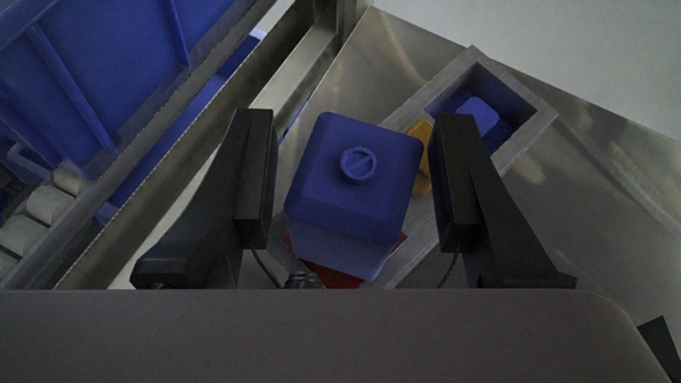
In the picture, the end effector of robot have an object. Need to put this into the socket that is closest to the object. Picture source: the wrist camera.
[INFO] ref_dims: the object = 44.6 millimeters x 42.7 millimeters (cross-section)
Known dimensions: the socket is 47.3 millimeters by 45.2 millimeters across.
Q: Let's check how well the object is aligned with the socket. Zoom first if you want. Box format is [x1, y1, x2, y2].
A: [230, 140, 460, 370]
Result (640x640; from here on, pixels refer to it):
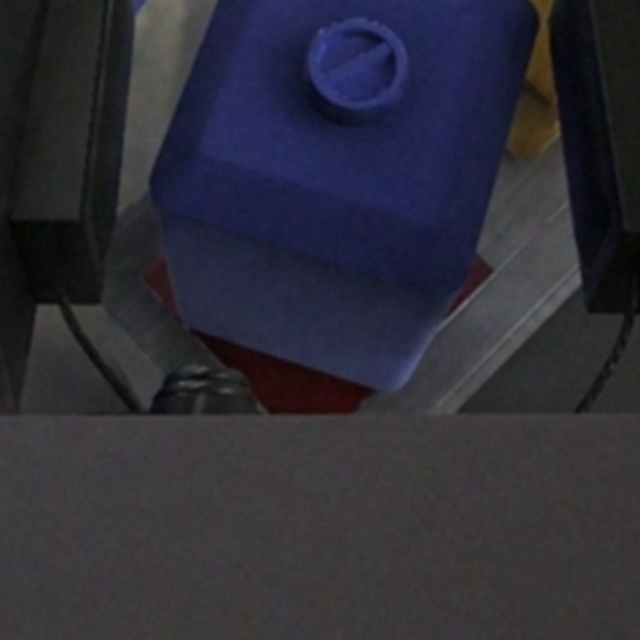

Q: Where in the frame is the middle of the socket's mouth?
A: (315, 271)

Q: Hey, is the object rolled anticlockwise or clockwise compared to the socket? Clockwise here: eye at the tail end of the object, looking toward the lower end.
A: Anticlockwise

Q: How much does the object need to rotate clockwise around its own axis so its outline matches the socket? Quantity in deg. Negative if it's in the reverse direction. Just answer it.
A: 28

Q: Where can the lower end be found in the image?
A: (324, 243)

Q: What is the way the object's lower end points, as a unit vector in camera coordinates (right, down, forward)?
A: [-0.04, 0.36, 0.93]

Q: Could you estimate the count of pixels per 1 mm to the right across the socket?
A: 5.5

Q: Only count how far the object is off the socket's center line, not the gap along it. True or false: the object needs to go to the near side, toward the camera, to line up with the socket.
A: True

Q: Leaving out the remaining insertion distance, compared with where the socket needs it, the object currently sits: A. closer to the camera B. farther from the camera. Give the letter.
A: B

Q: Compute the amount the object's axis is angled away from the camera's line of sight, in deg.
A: 17°

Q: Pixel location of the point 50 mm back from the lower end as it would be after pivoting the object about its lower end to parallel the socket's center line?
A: (338, 146)

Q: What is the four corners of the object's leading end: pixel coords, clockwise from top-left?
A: (251, 99), (469, 168), (402, 398), (170, 322)

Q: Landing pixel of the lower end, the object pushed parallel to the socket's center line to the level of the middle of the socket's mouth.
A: (323, 246)

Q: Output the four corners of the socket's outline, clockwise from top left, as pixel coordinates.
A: (133, 271), (322, 104), (495, 272), (307, 456)

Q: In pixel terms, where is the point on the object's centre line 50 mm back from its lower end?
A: (342, 144)
